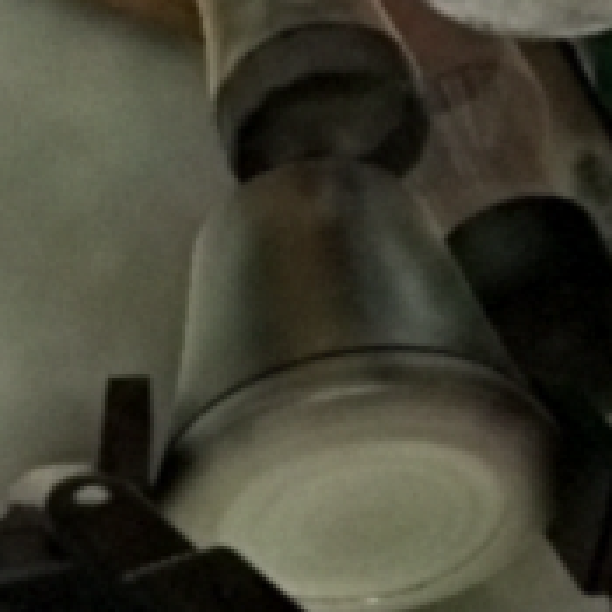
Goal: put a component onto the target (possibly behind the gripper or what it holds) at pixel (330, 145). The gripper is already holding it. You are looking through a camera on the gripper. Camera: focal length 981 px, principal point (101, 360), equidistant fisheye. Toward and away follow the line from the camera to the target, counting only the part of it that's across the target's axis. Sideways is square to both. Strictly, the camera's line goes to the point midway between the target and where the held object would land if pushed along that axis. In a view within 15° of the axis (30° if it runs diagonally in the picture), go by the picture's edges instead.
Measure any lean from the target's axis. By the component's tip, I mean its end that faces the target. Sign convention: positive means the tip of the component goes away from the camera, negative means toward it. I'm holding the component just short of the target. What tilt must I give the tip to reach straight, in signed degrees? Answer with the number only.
-10
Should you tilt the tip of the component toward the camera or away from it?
toward
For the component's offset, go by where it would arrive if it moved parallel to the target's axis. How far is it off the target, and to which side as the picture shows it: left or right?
8.8 mm to the left
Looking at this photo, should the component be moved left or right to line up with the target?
It should be moved right.
